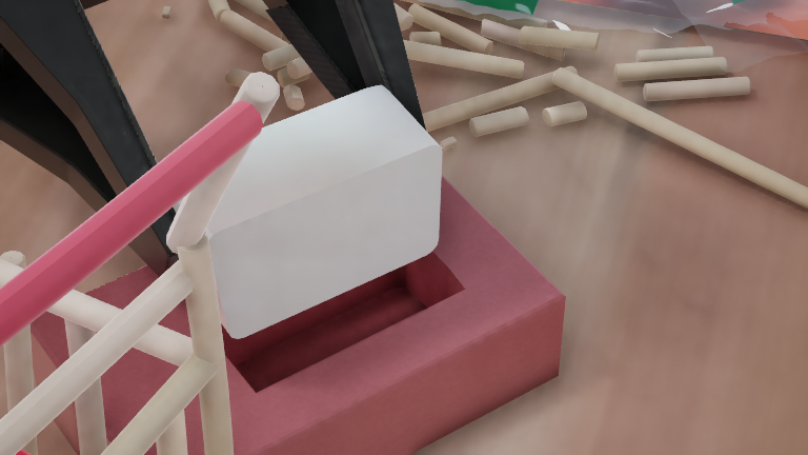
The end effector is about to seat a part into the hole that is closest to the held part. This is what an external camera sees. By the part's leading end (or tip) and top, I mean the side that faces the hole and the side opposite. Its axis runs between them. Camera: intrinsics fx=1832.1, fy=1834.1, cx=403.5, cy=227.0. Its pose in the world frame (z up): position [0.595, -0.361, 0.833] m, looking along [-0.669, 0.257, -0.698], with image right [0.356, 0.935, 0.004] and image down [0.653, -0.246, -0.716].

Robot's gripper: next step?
Roll the part 3 degrees anticlockwise, as seen from its top. Move the part 5 mm to the right and 1 mm away from the viewer. Then push it straight in.
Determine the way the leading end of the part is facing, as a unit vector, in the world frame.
[-0.01, 0.00, -1.00]
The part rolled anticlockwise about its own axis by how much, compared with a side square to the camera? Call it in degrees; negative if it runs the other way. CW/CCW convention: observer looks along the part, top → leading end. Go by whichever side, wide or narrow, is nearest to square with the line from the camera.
+28
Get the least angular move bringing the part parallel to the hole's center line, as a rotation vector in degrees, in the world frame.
[0, -1, 0]
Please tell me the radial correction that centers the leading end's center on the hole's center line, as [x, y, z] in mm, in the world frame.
[1.0, 5.2, 0.0]
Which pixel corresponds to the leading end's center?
(307, 264)
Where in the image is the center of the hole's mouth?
(334, 304)
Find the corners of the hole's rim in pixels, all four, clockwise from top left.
(197, 321), (405, 223), (468, 287), (255, 393)
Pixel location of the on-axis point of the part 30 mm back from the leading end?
(303, 157)
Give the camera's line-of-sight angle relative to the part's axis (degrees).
44 degrees
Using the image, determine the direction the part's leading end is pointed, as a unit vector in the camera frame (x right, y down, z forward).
[-0.01, 0.71, 0.70]
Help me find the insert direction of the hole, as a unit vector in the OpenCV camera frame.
[0.00, 0.72, 0.70]
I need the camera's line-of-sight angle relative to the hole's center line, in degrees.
43 degrees
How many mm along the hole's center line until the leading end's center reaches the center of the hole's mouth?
13 mm
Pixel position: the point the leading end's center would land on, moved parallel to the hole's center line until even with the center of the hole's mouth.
(309, 307)
